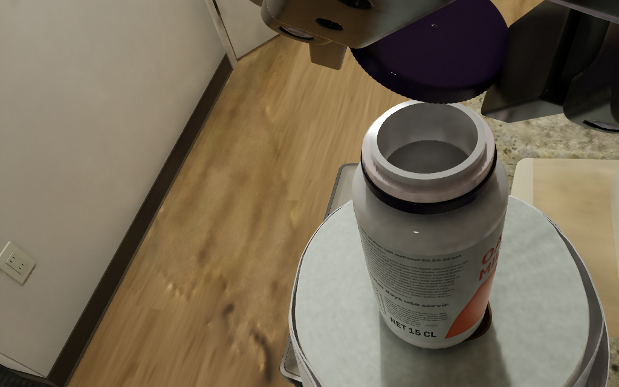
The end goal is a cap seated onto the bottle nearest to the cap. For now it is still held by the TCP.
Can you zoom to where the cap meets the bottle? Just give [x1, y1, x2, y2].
[299, 0, 619, 320]
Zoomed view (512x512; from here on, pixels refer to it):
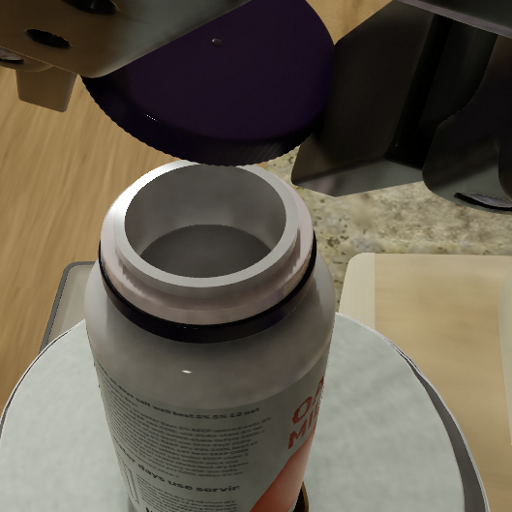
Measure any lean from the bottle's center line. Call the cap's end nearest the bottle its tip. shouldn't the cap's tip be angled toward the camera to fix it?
yes
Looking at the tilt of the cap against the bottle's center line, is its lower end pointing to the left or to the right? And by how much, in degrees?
20.5 degrees left
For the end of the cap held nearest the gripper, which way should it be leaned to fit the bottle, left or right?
left
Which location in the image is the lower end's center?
(200, 62)
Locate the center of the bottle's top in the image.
(203, 216)
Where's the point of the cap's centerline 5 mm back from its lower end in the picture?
(212, 36)
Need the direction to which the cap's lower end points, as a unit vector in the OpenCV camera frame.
[-0.14, 0.46, 0.88]
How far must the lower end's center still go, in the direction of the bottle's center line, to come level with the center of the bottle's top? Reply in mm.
32.7 mm
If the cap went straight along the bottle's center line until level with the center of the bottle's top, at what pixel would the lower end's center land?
(204, 216)
